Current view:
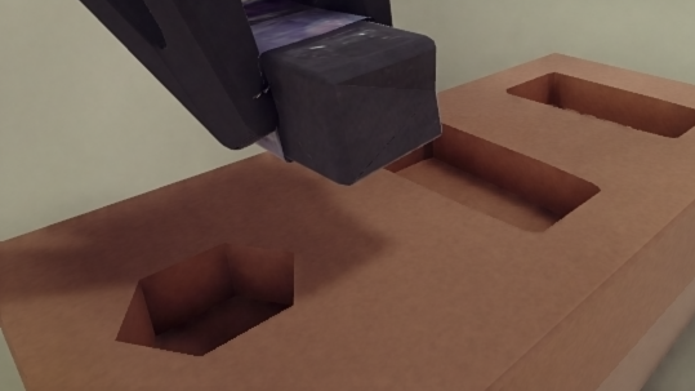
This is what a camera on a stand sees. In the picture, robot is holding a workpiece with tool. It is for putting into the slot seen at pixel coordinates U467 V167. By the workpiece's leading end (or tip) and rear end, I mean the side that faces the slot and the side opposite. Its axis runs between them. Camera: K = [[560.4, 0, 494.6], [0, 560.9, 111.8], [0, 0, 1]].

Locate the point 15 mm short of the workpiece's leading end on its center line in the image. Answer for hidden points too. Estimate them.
(283, 21)
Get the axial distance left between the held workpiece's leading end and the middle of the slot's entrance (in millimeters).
14.6 mm
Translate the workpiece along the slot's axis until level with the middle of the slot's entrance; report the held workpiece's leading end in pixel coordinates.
(319, 212)
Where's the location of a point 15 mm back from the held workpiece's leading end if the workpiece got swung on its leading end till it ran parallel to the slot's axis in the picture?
(294, 19)
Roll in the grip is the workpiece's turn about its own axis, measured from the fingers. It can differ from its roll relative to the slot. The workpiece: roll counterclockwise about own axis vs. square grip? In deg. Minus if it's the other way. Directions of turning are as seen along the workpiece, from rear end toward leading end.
0
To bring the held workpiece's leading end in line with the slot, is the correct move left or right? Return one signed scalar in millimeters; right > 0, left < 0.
24.3
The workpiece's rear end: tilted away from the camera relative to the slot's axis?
no
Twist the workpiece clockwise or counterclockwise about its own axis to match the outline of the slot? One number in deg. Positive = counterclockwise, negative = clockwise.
0
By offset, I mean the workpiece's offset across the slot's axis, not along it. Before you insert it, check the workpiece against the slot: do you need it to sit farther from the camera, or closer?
Farther
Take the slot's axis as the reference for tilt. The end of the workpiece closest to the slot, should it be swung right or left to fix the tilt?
It should be swung left.
